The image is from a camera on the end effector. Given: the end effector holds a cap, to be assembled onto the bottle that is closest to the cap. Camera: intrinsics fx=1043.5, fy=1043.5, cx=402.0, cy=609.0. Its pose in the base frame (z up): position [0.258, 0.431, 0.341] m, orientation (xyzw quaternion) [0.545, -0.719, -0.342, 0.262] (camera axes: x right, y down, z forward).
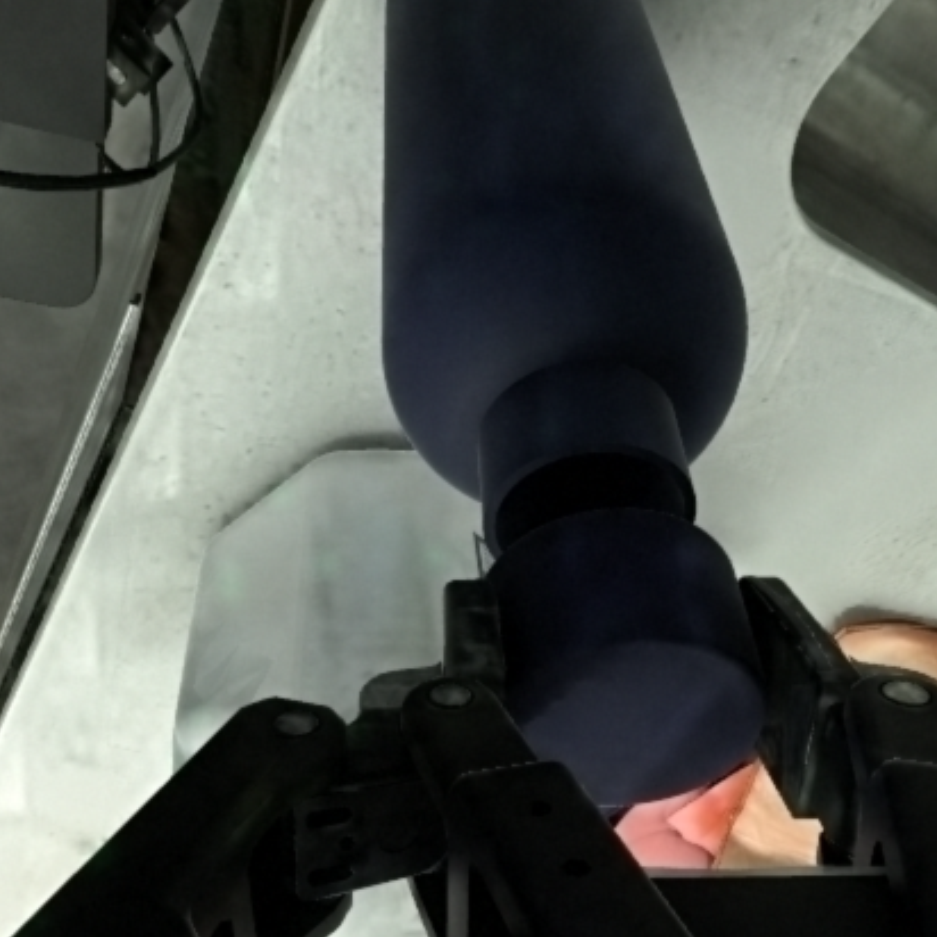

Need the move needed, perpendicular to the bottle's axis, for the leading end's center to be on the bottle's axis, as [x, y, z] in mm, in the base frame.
[4.0, 0.4, 0.0]
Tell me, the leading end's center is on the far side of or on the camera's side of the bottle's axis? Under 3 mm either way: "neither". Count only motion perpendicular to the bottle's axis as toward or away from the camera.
far side
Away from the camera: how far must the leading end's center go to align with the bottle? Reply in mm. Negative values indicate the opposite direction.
-4
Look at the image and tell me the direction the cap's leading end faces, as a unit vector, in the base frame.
[-0.07, 0.00, -1.00]
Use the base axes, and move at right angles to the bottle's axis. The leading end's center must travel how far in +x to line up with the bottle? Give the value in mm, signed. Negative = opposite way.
4
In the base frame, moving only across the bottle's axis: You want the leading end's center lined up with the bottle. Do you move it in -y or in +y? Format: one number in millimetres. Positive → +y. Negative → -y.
0
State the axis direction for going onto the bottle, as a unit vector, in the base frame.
[0.00, 0.00, -1.00]
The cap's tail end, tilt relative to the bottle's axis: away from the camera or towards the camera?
towards
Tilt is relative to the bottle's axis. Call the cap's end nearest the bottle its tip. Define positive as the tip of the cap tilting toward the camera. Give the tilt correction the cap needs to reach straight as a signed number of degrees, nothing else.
4
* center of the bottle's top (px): (588, 522)
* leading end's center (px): (604, 599)
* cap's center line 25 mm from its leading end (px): (623, 720)
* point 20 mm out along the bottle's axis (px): (603, 612)
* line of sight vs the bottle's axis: 47°
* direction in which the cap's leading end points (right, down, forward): [0.01, -0.74, 0.68]
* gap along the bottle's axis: 14 mm
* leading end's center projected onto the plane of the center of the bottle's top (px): (593, 537)
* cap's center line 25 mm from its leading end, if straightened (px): (624, 727)
